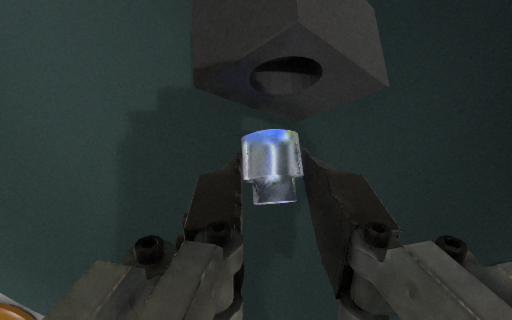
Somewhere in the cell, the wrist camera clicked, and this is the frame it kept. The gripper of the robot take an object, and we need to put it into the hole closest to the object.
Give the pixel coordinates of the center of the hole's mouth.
[285, 77]
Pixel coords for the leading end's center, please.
[269, 135]
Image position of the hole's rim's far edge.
[286, 94]
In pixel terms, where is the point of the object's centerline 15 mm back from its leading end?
[272, 173]
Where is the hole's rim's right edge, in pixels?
[322, 72]
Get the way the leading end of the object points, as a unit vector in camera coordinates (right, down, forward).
[-0.08, -0.98, 0.18]
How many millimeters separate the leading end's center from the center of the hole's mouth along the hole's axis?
19 mm
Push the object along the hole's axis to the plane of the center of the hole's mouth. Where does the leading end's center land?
[265, 89]
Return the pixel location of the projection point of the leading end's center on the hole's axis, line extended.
[290, 125]
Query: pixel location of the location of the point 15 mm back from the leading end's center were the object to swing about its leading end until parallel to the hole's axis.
[272, 172]
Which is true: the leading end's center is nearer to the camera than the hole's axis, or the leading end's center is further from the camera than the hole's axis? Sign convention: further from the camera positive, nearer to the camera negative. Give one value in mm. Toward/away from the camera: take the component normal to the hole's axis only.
8
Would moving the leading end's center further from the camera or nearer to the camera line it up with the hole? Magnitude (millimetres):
nearer, 8 mm
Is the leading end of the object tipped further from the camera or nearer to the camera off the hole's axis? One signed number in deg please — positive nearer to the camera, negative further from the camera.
4.7
